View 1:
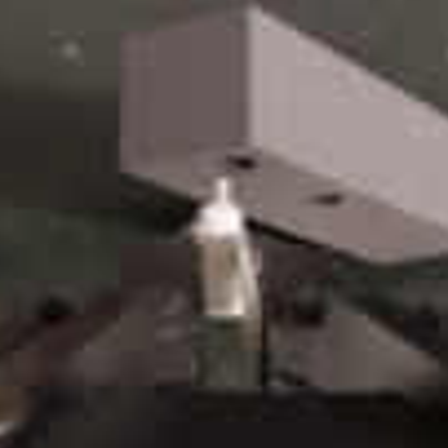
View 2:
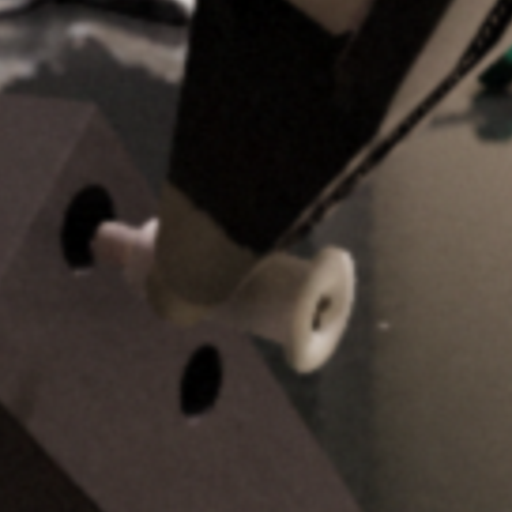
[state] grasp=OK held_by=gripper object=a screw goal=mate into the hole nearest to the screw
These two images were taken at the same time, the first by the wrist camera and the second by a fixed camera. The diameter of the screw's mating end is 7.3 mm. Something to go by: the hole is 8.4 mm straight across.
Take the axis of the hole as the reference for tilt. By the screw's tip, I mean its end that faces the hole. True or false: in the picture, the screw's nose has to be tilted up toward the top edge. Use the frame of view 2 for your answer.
False
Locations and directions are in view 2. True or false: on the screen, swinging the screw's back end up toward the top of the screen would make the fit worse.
False
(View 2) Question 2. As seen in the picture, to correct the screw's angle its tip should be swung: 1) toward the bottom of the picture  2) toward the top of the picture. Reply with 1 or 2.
1
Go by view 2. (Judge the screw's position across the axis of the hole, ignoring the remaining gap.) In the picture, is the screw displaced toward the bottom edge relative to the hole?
Yes
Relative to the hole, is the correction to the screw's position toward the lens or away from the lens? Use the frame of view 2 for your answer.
Away from the lens
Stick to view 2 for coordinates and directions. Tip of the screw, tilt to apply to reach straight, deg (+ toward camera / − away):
-4°
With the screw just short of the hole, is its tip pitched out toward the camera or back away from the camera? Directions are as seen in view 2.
Out toward the camera
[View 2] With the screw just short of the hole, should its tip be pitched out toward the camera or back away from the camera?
Back away from the camera
